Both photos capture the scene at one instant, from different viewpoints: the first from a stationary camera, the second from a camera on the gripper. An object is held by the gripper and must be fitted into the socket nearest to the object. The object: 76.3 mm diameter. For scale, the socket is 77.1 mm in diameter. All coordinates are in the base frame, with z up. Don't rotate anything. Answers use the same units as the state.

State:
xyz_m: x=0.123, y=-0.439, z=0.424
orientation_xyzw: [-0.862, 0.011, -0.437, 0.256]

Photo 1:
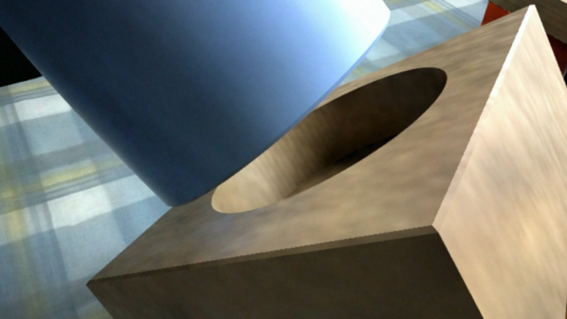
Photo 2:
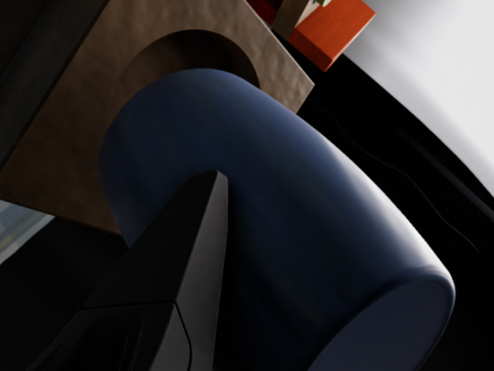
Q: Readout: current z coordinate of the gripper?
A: 0.424 m

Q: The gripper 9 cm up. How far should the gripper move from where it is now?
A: x=0.000, y=0.000, z=0.090
